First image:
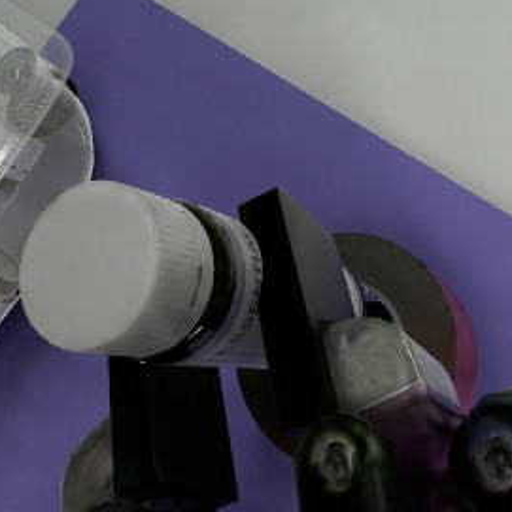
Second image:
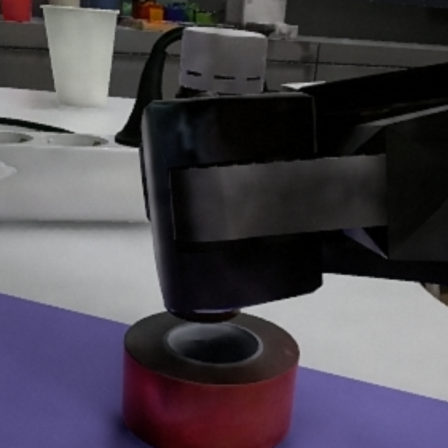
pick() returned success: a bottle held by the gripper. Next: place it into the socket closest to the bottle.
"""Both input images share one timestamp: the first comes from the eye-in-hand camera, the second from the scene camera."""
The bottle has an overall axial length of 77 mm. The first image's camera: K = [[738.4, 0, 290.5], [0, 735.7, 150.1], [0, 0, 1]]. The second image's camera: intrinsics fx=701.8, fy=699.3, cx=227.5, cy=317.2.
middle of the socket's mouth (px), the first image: [340, 347]
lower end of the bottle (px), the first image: [316, 312]
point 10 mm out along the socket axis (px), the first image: [324, 343]
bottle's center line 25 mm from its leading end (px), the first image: [265, 301]
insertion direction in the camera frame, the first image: [0.40, 0.32, 0.86]
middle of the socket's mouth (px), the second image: [214, 341]
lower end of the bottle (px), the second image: [202, 307]
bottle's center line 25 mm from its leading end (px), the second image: [209, 228]
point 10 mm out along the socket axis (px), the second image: [216, 310]
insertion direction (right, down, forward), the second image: [-0.08, 0.91, 0.40]
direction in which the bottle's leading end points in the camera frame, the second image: [-0.09, 0.89, 0.44]
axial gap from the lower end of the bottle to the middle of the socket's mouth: 8.3 mm
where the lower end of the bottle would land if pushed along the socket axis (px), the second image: [200, 332]
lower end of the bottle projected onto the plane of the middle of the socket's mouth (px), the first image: [329, 317]
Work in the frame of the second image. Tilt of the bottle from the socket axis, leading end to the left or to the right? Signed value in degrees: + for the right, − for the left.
-1
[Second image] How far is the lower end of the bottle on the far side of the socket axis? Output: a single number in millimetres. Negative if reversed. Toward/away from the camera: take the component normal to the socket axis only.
5.6
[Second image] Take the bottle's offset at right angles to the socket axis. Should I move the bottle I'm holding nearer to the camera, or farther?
I should move it nearer.
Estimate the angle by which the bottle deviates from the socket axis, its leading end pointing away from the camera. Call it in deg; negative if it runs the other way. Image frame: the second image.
3
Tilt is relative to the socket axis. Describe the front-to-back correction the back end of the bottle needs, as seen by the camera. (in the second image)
Leaning away from the camera
